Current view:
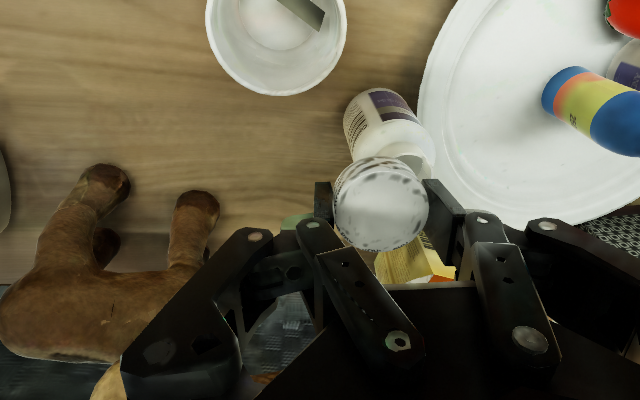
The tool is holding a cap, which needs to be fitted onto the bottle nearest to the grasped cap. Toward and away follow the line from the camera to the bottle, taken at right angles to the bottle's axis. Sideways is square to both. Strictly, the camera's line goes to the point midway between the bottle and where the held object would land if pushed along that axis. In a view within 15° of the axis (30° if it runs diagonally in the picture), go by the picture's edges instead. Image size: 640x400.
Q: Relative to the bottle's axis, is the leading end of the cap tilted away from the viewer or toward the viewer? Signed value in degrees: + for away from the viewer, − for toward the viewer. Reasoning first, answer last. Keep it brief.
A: If it were straight, the cap would be seen about 35° from end-on
It's seen about 26° from end-on
Its tail end leans 35 - 26 = 9° toward the viewer, so its leading end points away from the viewer
Final answer: 9
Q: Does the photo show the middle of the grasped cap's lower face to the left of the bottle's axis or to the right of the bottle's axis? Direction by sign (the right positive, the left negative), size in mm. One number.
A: -15.5
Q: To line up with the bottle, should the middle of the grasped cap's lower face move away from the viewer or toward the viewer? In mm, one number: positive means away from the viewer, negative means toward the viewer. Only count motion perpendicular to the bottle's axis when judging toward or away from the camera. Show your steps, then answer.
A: Leading end at [375, 195], bottle at [404, 179]
Gap along the axis ≈ 27.2 mm
Pushed straight on, it lands at [365, 166]
Its miss has a component of 27.4 px toward the viewer
Scale that way ≈ 1.65 px/mm
Offset = 27.4 / 1.65 = 16.6 mm
Final answer: 16.6
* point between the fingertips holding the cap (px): [374, 198]
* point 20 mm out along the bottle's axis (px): [414, 200]
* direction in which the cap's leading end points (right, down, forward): [-0.02, -0.43, 0.90]
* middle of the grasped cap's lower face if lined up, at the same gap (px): [418, 209]
